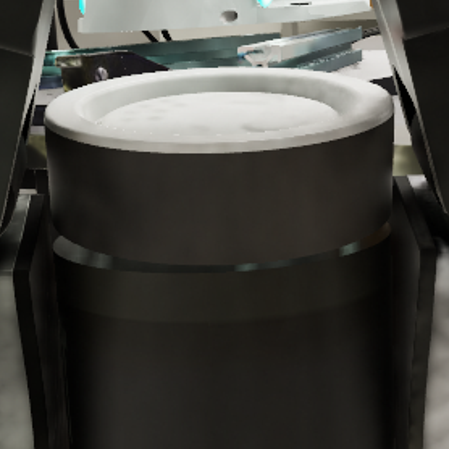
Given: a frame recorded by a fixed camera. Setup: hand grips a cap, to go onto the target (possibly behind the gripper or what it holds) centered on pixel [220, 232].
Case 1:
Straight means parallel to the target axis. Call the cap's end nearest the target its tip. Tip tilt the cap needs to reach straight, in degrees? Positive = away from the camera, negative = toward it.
-7°

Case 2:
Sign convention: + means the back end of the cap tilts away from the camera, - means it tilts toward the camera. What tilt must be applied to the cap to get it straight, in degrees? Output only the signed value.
+7

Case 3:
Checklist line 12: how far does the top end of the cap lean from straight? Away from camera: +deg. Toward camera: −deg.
-7°
